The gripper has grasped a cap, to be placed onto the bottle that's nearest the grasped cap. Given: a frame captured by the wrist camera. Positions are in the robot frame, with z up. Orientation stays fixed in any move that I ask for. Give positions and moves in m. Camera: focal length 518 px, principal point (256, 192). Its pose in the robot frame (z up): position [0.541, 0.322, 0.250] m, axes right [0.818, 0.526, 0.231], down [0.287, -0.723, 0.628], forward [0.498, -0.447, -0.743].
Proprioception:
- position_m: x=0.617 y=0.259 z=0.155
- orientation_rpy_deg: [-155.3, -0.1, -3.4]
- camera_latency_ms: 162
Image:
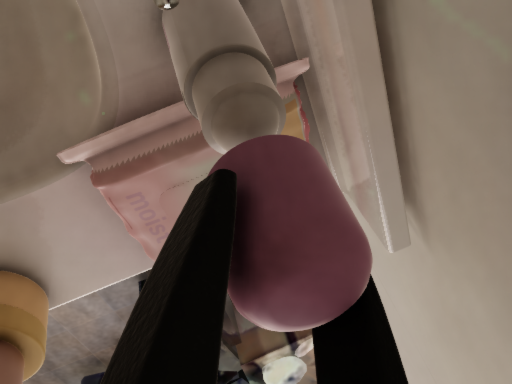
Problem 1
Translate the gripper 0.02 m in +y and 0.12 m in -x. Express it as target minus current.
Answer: x=-0.120 y=0.020 z=0.000
